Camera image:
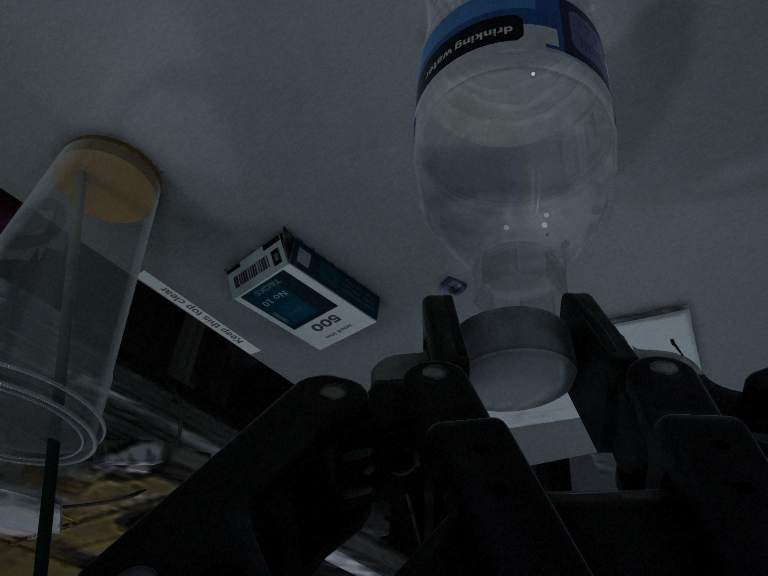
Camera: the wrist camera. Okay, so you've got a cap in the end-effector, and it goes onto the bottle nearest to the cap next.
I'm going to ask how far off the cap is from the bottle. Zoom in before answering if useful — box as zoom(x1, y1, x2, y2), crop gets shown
zoom(400, 180, 610, 390)
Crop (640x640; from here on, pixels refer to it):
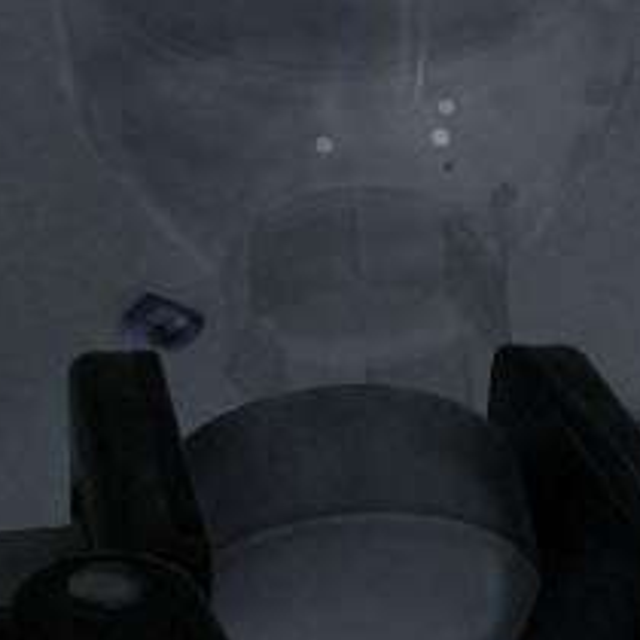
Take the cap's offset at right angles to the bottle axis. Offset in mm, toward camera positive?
4 mm
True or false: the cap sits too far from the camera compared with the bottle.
False
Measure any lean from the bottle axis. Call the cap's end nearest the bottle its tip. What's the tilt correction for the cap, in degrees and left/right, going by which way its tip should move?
6° right
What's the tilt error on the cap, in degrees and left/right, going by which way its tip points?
6° left
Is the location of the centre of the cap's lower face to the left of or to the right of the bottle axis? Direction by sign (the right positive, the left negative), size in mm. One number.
-3
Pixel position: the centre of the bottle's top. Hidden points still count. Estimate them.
(364, 361)
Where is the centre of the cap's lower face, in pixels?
(327, 488)
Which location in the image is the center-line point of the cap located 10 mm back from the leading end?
(344, 597)
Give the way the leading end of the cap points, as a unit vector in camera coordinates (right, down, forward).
[-0.02, -0.79, 0.61]
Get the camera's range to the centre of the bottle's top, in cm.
18.3 cm
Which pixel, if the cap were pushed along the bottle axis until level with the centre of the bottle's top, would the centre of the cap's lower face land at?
(323, 332)
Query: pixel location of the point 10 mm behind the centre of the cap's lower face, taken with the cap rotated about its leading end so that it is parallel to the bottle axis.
(331, 597)
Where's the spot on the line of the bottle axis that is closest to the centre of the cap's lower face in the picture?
(371, 516)
